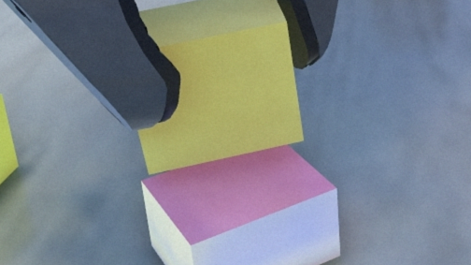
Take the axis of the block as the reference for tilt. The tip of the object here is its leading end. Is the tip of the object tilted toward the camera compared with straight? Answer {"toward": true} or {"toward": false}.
{"toward": false}
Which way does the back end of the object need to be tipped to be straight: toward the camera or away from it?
The back end needs to be tipped away from the camera.
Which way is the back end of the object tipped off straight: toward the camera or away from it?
The back end is tipped toward the camera.
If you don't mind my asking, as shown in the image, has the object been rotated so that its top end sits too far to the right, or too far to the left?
Its top end sits 3.6° too far to the left.
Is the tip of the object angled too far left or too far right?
Too far right
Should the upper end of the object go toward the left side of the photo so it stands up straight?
No
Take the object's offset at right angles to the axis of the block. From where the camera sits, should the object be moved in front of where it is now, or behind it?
in front
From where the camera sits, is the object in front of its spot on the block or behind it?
behind
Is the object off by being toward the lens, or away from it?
Away from the lens, 13 mm.
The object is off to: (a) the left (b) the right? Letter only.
a
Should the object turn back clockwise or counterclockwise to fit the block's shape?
counterclockwise
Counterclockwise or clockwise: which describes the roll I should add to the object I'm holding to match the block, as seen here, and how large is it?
Counterclockwise, 18.1°.
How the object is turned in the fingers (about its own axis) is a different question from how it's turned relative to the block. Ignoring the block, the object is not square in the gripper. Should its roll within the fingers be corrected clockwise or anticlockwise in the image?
Anticlockwise
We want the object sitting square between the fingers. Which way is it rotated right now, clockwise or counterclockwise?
Right now it's rotated clockwise, by 18.3°.
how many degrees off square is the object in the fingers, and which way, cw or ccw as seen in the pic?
18.3° cw
